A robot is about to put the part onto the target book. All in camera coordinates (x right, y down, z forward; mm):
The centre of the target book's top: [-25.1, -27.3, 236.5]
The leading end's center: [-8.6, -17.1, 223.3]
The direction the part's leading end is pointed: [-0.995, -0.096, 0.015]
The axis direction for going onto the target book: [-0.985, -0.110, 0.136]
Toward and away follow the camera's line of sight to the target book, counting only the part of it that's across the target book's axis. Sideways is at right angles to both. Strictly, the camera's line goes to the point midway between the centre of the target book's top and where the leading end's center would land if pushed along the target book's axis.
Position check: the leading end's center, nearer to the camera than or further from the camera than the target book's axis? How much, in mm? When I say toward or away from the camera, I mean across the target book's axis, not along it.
11 mm nearer
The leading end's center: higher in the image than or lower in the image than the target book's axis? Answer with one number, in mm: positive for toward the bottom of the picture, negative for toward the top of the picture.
7
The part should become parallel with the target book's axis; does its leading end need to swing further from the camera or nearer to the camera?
further
